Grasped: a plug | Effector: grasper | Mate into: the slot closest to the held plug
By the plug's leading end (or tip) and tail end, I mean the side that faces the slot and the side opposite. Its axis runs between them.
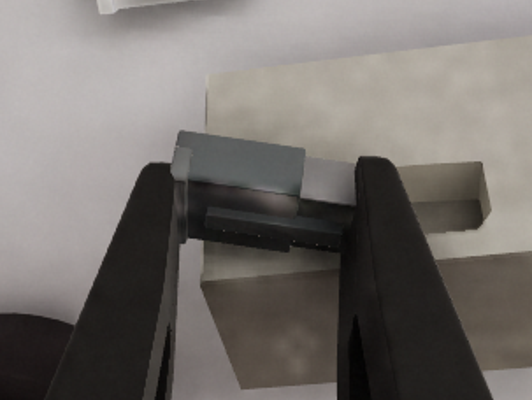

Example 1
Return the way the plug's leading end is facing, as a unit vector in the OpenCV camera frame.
[-0.06, 0.53, 0.85]
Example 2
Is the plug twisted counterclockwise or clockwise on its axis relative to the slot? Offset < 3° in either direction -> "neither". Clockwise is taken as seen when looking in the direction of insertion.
Clockwise
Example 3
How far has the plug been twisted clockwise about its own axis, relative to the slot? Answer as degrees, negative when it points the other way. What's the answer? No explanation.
9
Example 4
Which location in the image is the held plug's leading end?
(261, 230)
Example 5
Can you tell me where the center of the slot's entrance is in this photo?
(388, 201)
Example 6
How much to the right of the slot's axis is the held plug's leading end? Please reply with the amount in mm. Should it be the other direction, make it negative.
-14.5
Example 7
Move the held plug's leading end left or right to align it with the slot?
Right
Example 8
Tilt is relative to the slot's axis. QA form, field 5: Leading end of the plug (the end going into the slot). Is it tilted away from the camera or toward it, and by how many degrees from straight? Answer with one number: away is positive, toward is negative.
5°
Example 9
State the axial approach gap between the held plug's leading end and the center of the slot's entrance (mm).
3.5
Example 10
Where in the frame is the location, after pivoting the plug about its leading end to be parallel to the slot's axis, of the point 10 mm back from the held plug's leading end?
(246, 175)
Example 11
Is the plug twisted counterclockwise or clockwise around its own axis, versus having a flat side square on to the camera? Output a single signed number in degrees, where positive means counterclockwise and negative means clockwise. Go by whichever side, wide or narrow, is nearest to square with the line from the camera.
-1
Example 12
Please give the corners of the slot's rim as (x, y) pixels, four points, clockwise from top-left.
(289, 178), (481, 157), (495, 227), (292, 247)
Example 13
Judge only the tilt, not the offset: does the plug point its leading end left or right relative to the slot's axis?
Left
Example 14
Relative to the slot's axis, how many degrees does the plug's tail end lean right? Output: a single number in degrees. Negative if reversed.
12
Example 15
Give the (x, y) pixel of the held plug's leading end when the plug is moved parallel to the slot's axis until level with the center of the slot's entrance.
(265, 248)
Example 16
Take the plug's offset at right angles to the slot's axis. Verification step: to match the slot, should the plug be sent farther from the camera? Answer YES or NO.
YES
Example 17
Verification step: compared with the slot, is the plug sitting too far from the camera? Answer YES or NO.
NO
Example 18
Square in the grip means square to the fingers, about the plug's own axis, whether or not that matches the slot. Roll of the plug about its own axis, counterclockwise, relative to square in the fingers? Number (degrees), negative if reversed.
-7
